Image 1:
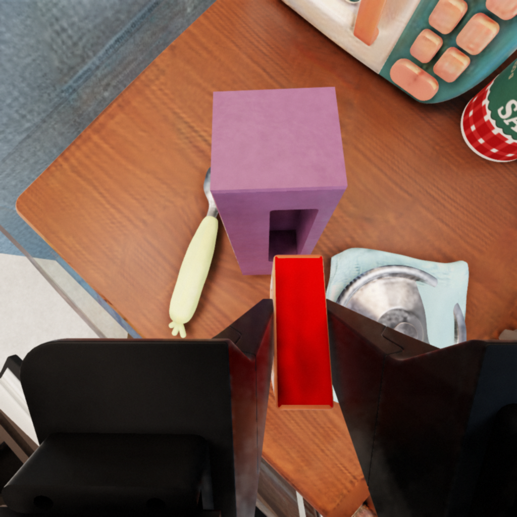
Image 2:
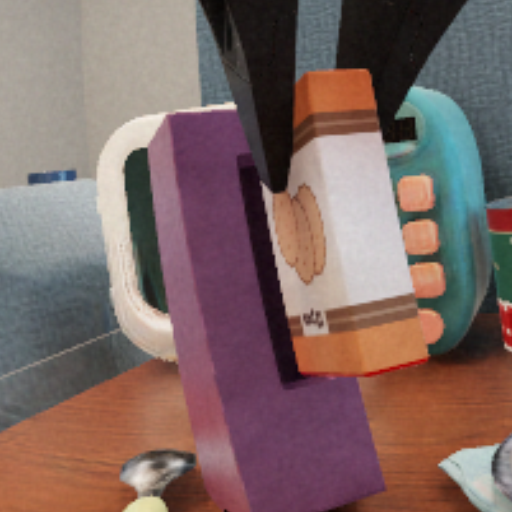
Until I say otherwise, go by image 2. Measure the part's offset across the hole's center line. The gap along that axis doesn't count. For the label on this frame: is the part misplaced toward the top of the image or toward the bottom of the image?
Top
